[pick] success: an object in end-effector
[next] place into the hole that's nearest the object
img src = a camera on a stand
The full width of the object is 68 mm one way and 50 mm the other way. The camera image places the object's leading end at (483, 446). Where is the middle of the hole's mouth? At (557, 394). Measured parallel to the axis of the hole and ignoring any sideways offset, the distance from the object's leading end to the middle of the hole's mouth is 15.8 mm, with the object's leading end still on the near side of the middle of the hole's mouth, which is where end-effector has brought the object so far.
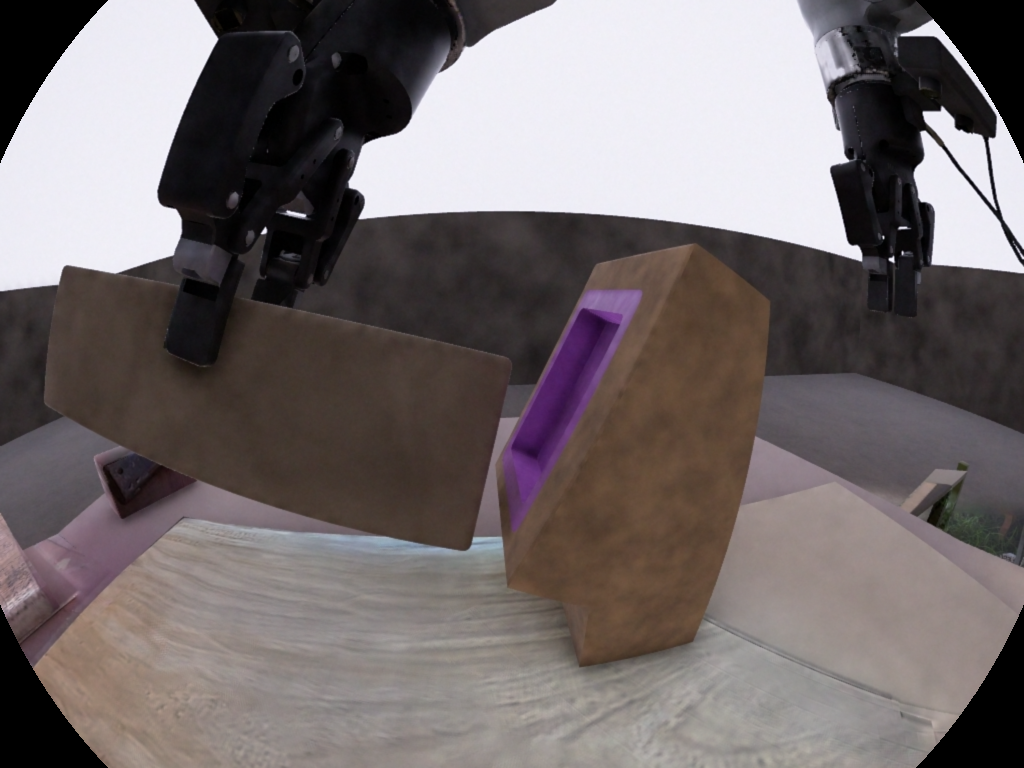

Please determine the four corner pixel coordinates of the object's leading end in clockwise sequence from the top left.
(494, 361), (515, 360), (470, 553), (462, 504)
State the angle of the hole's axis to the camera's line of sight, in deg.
73°
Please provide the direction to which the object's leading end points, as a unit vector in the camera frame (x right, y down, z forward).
[0.96, 0.22, 0.18]
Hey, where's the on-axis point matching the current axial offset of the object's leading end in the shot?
(519, 376)
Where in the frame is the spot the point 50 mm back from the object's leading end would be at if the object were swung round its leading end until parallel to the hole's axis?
(364, 393)
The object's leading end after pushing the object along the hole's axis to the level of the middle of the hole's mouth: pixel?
(520, 461)
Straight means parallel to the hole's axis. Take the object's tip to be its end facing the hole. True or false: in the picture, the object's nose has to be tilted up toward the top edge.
False
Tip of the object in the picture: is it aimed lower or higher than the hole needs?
higher
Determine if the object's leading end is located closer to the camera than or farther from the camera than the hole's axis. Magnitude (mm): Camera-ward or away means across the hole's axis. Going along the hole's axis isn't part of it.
farther, 9.0 mm
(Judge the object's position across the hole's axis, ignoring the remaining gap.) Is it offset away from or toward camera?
Away
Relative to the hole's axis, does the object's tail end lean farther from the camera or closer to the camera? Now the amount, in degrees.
0°
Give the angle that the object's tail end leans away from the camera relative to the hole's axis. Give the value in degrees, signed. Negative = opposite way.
0
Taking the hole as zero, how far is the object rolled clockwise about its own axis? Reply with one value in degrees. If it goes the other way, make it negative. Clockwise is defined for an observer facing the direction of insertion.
-12
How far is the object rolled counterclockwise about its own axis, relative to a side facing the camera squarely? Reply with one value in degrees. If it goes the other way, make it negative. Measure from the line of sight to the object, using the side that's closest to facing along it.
-10
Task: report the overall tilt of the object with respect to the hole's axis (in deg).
11°
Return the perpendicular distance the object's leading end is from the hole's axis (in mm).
30.5 mm
